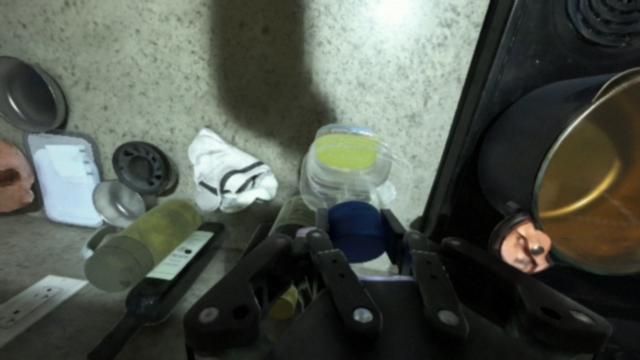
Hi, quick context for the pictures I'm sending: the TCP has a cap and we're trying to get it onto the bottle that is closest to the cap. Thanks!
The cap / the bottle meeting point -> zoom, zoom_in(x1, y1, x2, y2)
zoom_in(270, 150, 400, 280)
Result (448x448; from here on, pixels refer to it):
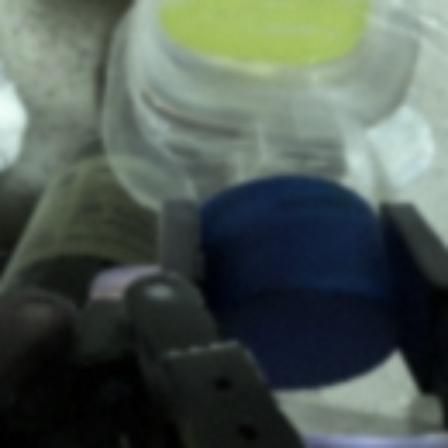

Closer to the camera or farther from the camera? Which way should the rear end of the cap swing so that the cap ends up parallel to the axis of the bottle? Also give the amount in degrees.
closer, 26°

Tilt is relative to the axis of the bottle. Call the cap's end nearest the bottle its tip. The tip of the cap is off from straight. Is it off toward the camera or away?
toward

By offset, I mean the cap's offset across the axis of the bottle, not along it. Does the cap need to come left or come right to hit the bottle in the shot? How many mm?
Right, 8.7 mm

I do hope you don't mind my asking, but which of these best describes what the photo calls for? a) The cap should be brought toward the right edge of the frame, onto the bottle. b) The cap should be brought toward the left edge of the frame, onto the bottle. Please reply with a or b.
a
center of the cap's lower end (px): (279,234)
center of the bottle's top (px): (315,210)
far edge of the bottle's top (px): (327,278)
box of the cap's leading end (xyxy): [183, 172, 377, 285]
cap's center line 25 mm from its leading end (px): (292,340)
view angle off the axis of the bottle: 28°
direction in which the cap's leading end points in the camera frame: [-0.01, -0.71, 0.70]
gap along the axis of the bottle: 10.3 mm
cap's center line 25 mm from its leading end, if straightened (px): (288,299)
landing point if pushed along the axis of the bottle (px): (277,212)
